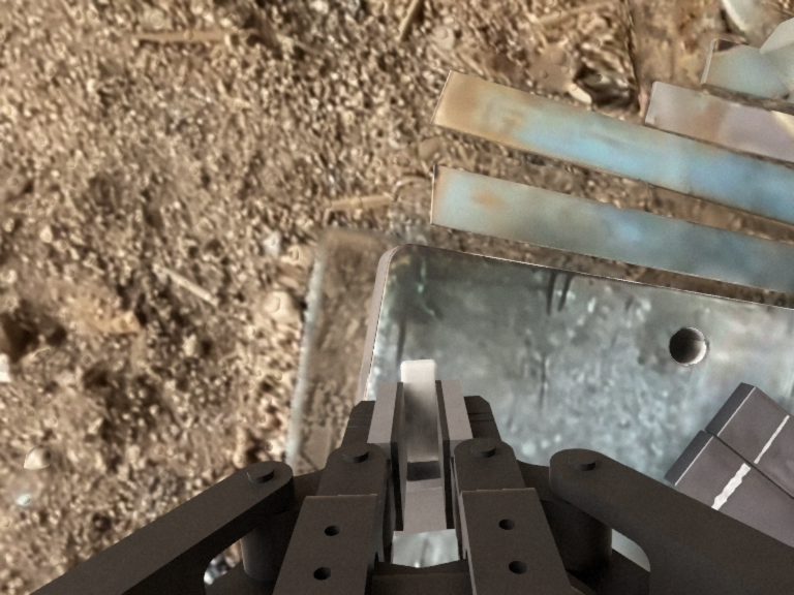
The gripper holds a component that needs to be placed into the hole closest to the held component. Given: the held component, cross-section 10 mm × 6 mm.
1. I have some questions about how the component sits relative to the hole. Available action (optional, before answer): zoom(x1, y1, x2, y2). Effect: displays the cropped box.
zoom(320, 300, 540, 520)
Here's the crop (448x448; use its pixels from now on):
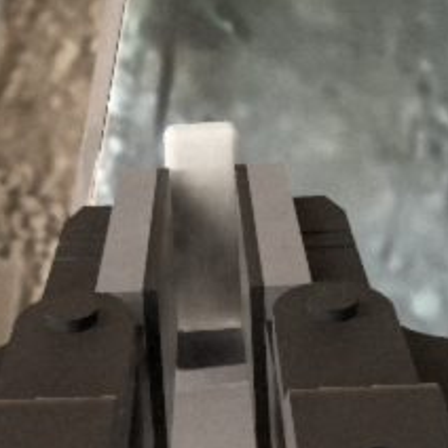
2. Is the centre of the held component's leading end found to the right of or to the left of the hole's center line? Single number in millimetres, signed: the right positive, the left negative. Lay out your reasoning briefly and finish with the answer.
Leading end at (212, 324), hole at (210, 346)
Gap along the axis ≈ 7.6 mm
Pushed straight in, it lands at (213, 361)
Its miss has a component of 2.8 px to the right
Scale that way ≈ 7.04 px/mm
Offset = 2.8 / 7.04 = 0.4 mm
Answer: 0.4
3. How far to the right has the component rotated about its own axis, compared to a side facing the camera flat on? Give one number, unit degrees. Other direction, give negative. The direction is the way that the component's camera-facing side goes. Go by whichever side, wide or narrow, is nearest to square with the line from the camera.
4
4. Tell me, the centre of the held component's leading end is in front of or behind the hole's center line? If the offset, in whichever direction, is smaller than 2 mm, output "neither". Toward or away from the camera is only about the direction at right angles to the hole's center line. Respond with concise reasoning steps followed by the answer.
Leading end at (212, 324), hole at (210, 346)
Gap along the axis ≈ 7.6 mm
Pushed straight in, it lands at (213, 361)
Its miss has a component of 14.8 px toward the viewer
Scale that way ≈ 5.61 px/mm
Offset = 14.8 / 5.61 = 2.6 mm
Answer: In front
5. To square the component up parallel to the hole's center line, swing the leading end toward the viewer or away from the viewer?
Away
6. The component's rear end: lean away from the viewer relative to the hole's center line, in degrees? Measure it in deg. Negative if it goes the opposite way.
27
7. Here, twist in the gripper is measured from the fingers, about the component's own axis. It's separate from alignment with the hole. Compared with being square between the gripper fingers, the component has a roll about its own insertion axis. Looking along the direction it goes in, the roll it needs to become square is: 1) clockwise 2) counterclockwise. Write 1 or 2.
1
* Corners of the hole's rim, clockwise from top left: (169, 332), (244, 323), (252, 361), (175, 370)
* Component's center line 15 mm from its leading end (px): (206, 218)
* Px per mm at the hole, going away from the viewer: 5.5
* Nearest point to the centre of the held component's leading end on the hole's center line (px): (208, 310)
